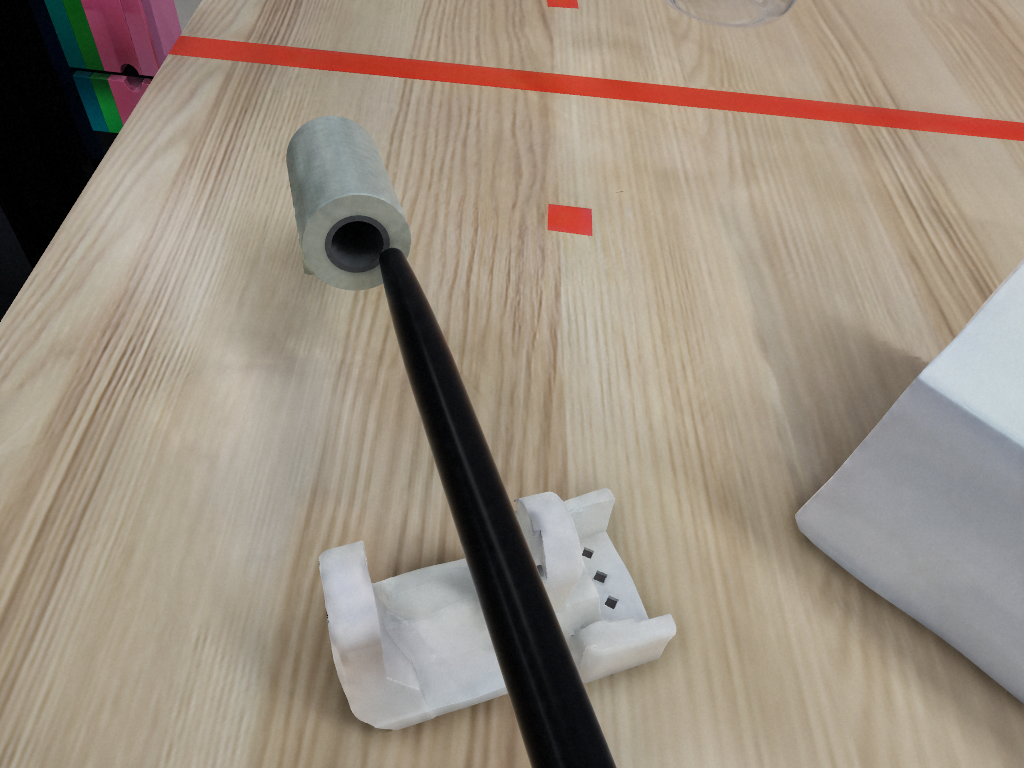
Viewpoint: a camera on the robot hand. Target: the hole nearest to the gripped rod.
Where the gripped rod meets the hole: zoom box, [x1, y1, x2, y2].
[280, 180, 440, 340]
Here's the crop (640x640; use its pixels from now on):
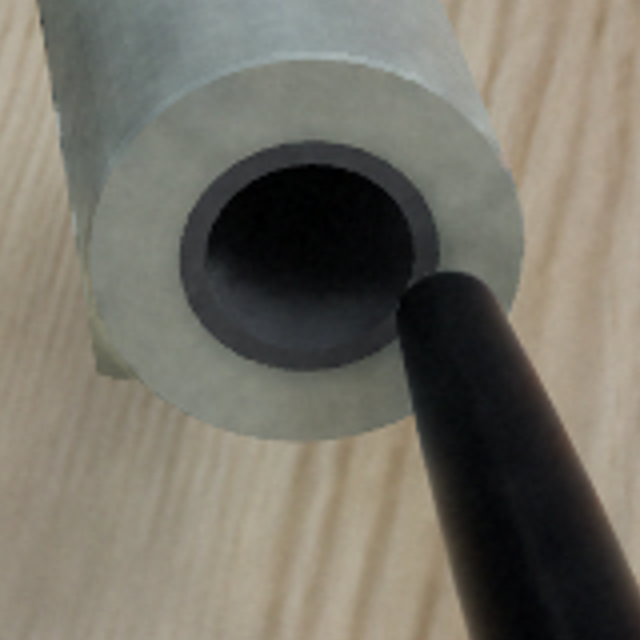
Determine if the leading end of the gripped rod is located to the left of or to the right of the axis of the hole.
right
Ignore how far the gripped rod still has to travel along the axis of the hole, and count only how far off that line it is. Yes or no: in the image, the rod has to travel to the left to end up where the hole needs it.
Yes
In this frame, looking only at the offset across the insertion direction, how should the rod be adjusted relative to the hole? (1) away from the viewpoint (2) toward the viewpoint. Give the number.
2
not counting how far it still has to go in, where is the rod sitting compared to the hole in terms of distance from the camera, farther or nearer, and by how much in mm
farther, 1.8 mm
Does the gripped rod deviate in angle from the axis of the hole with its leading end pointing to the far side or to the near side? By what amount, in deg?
near side, 1°
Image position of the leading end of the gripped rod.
(442, 300)
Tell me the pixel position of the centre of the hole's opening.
(310, 259)
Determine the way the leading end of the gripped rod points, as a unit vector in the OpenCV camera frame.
[-0.30, -0.64, 0.71]
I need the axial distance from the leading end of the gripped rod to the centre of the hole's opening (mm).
7.5 mm
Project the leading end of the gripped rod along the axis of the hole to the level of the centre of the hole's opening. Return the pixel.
(424, 249)
